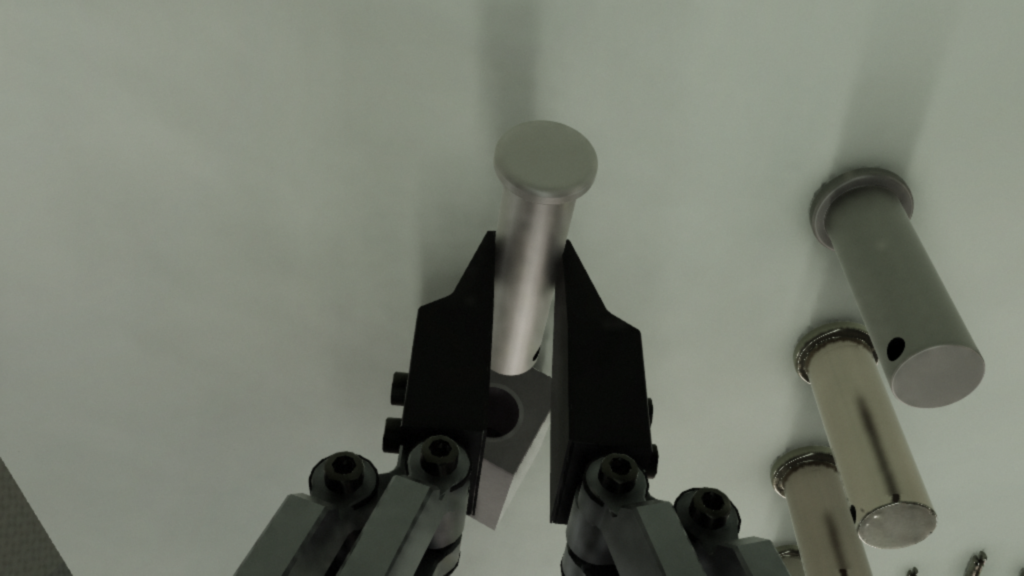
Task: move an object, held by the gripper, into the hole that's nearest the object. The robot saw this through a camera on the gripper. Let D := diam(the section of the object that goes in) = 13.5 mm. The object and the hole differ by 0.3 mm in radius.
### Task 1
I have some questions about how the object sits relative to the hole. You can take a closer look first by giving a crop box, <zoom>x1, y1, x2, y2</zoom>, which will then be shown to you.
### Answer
<zoom>340, 170, 640, 470</zoom>
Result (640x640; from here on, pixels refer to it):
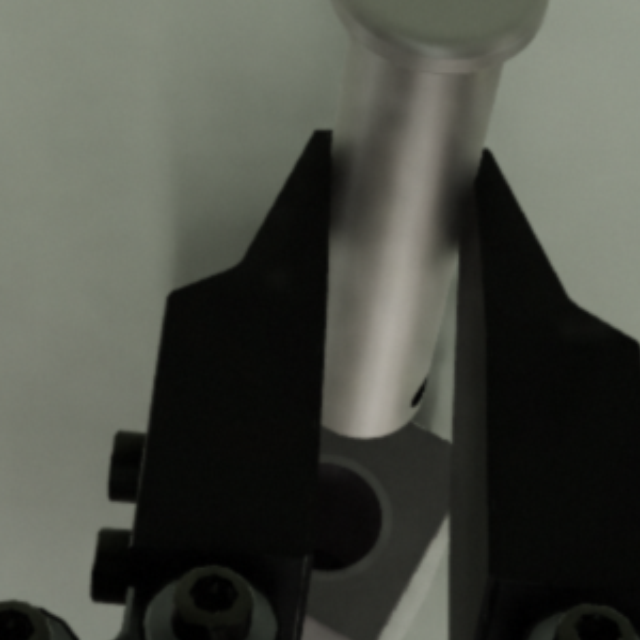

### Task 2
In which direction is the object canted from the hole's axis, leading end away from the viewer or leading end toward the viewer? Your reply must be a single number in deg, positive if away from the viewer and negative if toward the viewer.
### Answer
-6

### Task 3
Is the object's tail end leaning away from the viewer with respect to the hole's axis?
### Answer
yes

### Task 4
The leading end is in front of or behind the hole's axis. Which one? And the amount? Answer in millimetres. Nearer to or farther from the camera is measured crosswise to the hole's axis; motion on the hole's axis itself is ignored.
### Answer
0.6 mm behind

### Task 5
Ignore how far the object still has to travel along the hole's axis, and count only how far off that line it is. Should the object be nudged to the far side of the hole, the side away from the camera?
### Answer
No

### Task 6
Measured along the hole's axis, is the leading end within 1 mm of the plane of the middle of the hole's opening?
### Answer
no
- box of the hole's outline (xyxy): [266, 462, 381, 570]
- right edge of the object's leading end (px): (422, 399)
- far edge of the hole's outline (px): (337, 464)
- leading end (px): (360, 385)
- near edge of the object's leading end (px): (347, 438)
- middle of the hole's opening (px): (324, 516)
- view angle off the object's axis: 33°
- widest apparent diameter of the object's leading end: 126 px
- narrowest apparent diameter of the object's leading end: 106 px
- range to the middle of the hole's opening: 24.4 cm
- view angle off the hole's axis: 23°
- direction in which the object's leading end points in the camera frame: [-0.11, 0.59, 0.80]
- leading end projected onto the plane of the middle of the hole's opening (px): (328, 512)
